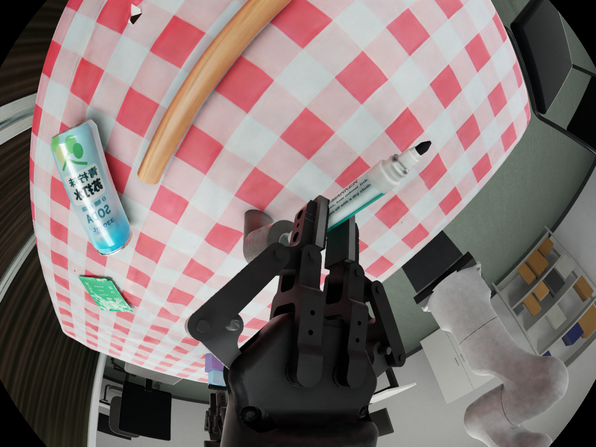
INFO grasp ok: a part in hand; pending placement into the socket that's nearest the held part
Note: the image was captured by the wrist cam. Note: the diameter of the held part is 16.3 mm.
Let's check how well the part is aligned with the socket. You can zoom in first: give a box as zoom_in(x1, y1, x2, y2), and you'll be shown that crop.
zoom_in(240, 180, 380, 320)
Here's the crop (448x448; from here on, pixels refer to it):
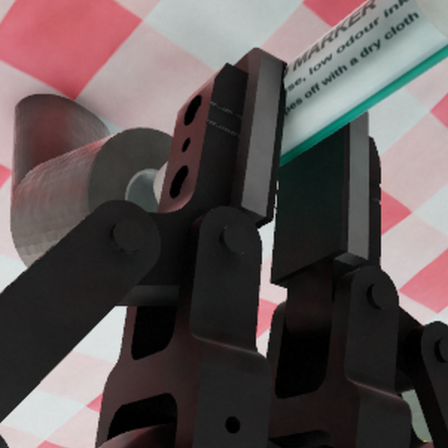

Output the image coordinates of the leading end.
(178, 193)

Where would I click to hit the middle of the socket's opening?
(153, 203)

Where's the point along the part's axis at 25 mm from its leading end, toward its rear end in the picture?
(232, 154)

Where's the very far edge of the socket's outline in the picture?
(177, 197)

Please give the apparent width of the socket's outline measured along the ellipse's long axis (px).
63

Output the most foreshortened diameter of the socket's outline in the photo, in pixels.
50

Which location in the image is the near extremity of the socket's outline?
(128, 209)

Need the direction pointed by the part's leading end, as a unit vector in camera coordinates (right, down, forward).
[-0.49, 0.40, 0.77]

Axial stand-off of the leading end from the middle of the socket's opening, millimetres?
16.7 mm

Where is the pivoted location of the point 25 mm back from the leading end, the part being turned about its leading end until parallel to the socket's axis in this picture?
(246, 175)

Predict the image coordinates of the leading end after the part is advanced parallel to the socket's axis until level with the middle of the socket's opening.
(140, 202)

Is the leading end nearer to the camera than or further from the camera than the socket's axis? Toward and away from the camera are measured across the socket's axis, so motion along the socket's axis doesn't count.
nearer

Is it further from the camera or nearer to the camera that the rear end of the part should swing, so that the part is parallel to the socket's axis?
further

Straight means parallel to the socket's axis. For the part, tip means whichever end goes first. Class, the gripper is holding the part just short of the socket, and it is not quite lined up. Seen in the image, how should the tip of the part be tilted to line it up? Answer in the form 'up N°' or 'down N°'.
up 12.4°

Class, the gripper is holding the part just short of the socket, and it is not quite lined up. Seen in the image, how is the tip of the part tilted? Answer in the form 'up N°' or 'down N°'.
down 12.4°
